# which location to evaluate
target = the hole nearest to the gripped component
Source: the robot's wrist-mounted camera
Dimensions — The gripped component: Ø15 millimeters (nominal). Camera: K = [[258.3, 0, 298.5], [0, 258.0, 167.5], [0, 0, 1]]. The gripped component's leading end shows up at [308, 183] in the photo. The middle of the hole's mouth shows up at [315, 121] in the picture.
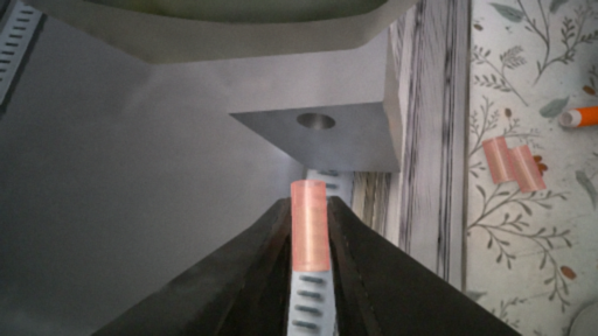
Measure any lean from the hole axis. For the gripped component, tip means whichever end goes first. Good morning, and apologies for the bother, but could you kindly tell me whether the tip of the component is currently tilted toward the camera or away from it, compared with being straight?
Away
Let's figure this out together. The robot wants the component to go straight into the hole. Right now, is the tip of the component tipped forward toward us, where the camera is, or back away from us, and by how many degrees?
Back away from us, 4 degrees.
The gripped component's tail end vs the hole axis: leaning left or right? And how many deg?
Right, 9°
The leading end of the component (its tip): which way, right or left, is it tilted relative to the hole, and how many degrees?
Left, 9°
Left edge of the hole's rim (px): [296, 119]
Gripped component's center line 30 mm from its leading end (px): [310, 256]
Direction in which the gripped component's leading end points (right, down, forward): [-0.02, -0.96, 0.28]
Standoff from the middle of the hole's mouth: 30 mm
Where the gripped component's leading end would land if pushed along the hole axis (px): [316, 119]
